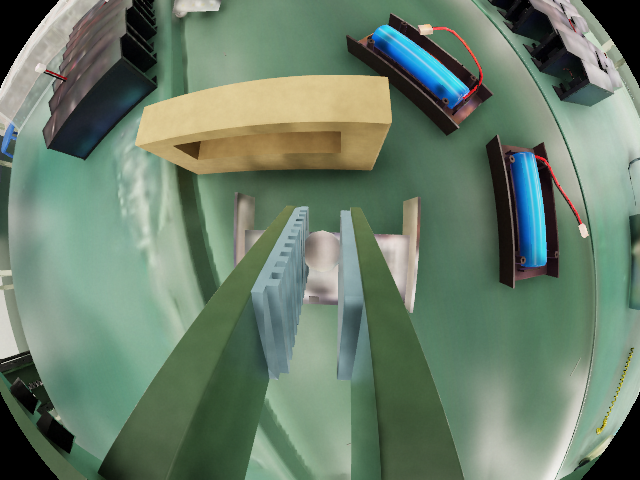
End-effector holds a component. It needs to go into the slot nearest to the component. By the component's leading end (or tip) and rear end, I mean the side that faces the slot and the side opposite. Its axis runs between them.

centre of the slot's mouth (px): [254, 145]
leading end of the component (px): [327, 195]
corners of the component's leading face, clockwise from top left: [234, 192], [420, 196], [405, 201], [252, 197]
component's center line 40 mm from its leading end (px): [324, 294]
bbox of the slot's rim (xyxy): [172, 131, 341, 160]
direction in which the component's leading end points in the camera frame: [0.03, -1.00, -0.07]

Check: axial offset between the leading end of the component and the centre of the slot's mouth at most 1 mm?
no
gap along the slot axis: 20.8 mm
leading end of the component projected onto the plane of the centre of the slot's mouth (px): [328, 146]

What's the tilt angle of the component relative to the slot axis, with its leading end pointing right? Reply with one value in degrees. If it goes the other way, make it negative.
-1

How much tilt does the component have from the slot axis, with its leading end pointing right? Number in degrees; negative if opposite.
-1

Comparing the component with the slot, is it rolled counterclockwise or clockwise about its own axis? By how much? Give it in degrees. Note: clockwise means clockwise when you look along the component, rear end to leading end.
clockwise, 1°

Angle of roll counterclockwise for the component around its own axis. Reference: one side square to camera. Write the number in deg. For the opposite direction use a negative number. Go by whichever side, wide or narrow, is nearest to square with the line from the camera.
3

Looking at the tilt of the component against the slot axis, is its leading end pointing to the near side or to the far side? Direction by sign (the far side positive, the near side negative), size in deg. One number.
-4

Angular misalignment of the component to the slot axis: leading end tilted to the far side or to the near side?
near side
